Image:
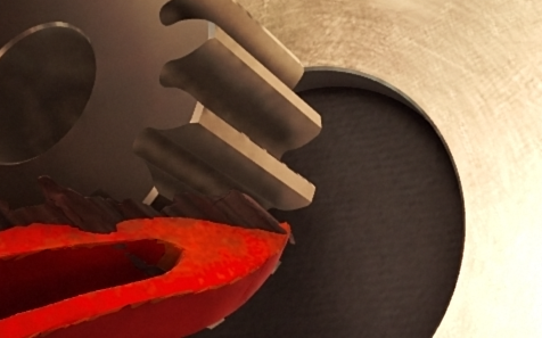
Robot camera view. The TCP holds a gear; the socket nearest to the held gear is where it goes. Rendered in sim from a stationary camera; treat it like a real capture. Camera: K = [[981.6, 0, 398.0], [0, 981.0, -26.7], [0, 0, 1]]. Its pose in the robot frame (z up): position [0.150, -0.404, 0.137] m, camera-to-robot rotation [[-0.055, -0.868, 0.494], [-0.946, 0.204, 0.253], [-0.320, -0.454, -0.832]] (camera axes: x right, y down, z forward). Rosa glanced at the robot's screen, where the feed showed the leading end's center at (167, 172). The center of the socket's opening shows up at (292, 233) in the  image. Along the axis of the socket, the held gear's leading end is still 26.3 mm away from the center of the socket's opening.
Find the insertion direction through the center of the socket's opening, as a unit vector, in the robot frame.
[0.00, 0.00, -1.00]
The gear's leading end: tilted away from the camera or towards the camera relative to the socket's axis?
Towards
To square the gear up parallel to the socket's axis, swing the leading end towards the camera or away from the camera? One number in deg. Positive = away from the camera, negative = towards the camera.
4
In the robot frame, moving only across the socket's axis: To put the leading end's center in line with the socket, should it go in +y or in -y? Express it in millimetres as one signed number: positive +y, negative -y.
-5.2
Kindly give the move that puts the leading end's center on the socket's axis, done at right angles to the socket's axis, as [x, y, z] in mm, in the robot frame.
[-2.1, -5.2, 0.0]
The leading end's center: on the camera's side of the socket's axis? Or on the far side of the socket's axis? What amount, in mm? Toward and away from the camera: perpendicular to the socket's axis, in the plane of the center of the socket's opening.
5.5 mm to the far side
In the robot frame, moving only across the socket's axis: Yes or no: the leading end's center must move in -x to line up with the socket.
Yes
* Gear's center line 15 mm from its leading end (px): (92, 127)
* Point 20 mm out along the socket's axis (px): (227, 196)
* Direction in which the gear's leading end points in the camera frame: [0.36, 0.49, 0.79]
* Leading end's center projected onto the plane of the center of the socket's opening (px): (260, 223)
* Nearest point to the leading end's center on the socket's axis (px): (203, 182)
